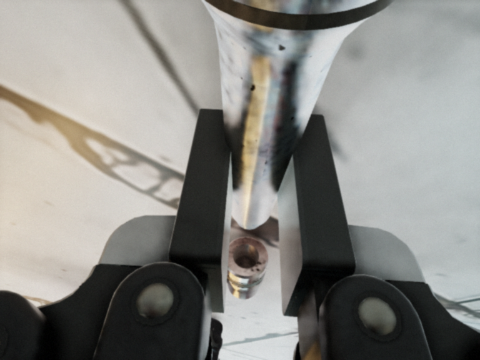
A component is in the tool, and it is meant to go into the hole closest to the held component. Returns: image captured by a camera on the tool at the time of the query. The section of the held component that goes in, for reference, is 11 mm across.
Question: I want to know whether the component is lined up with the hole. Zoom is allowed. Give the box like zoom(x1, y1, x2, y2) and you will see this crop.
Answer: zoom(170, 130, 360, 320)
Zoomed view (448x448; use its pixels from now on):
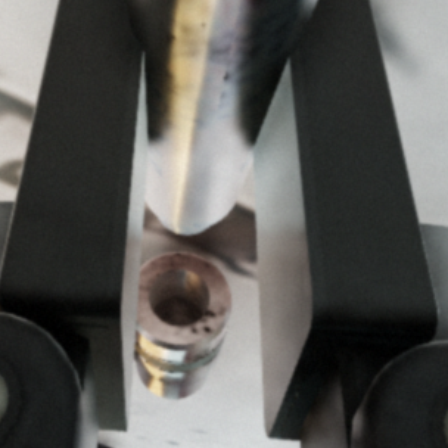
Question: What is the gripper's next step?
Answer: Tilt the component's tail end 17° further from the camera, pivoting on its leading end. Shift the component 1.5 mm nearer to the camera. Then slide it straight in.
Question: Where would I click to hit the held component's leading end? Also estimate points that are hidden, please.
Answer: (186, 203)
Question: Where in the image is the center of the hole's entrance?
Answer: (179, 297)
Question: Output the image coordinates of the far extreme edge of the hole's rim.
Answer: (181, 269)
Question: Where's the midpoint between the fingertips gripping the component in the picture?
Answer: (207, 46)
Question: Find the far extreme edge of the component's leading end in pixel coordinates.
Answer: (189, 172)
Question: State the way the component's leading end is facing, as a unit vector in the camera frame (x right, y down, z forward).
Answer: [-0.01, 0.36, 0.93]
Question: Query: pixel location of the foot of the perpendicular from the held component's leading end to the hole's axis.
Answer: (187, 210)
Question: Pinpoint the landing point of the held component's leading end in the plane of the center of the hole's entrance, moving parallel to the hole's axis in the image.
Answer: (179, 290)
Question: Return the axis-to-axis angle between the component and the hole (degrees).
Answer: 17
